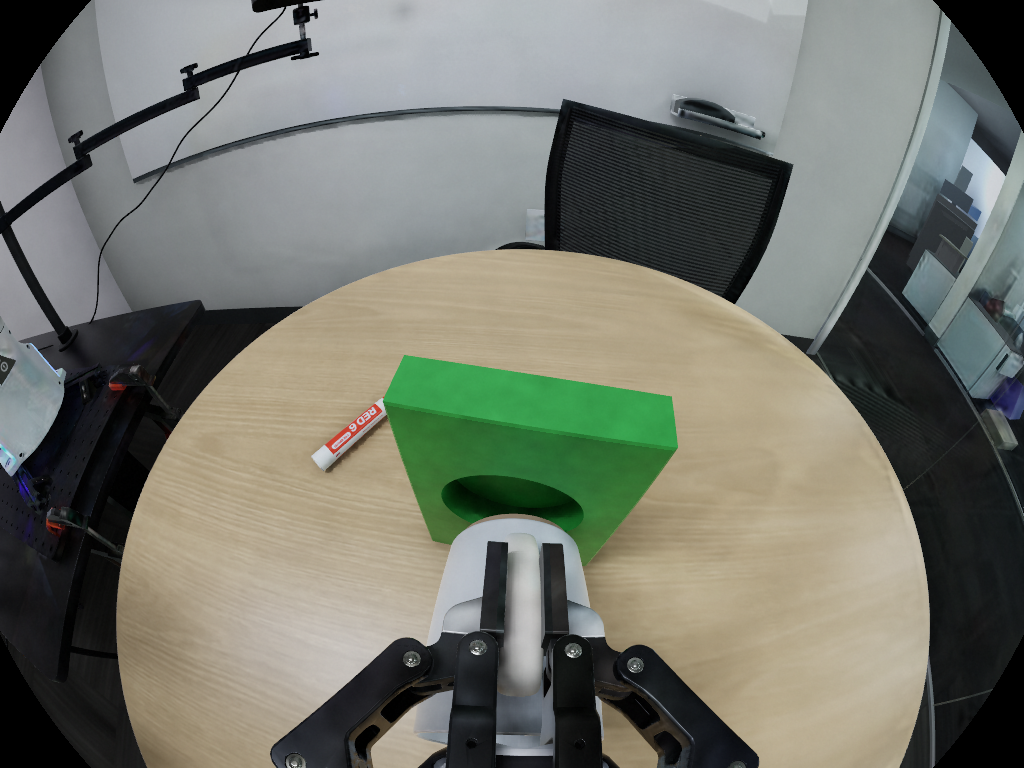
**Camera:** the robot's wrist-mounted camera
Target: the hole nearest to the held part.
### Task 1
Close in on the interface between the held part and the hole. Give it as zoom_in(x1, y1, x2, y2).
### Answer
zoom_in(330, 340, 750, 760)
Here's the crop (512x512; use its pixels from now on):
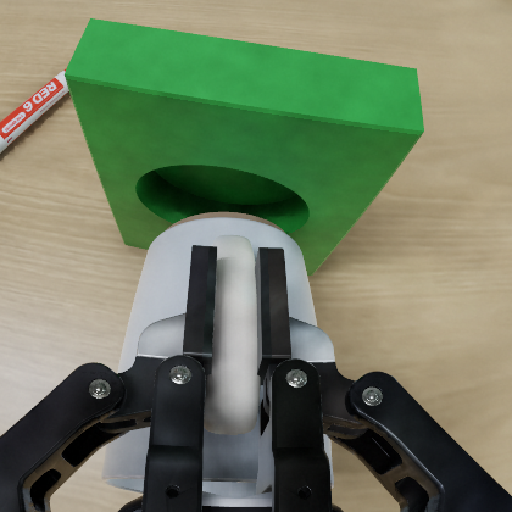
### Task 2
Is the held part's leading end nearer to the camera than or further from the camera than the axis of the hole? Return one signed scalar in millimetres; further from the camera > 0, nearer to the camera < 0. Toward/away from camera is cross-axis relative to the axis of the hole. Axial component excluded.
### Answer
30.9
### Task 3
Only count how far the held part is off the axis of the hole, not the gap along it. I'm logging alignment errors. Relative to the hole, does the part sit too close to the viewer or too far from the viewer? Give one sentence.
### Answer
It sits too far from the viewer.
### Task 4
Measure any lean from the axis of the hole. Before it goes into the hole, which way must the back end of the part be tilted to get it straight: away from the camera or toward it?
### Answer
The back end must be tilted 16.9° away from the camera.
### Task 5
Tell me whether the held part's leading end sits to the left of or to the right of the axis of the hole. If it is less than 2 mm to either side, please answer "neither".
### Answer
Right
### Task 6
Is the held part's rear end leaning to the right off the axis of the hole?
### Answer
Yes
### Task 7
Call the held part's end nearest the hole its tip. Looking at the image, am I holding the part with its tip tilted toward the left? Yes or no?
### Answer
Yes
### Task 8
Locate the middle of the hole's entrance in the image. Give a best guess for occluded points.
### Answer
(221, 207)
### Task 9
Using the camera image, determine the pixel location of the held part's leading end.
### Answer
(225, 252)
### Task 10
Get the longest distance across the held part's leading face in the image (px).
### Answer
135 px
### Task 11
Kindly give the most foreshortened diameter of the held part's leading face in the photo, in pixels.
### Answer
75 px
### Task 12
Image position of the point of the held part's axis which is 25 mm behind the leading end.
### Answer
(224, 293)
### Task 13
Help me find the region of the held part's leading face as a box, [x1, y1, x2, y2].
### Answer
[157, 211, 292, 286]
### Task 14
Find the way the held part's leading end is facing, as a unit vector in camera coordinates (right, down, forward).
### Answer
[0.03, -0.53, 0.85]
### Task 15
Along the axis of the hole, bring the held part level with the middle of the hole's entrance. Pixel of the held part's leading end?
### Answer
(228, 231)
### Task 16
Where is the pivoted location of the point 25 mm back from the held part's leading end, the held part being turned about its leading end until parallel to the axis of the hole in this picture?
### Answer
(217, 298)
